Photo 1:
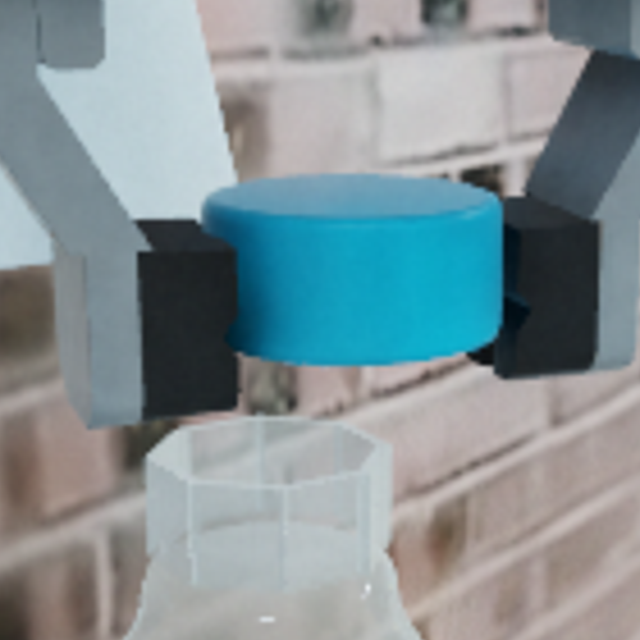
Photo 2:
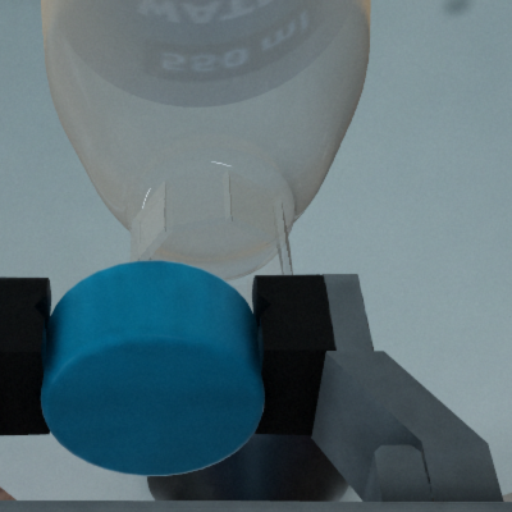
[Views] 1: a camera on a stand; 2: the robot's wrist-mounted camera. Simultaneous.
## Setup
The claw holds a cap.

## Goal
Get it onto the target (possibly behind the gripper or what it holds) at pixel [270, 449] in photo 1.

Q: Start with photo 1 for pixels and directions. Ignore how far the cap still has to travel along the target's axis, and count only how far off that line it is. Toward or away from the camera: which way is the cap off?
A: Away from the camera

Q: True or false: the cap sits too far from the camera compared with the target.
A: True

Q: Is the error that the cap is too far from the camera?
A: Yes

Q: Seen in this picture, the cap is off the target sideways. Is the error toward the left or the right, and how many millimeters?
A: Toward the right, 9 mm

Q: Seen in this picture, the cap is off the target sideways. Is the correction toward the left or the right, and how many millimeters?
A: Toward the left, 9 mm
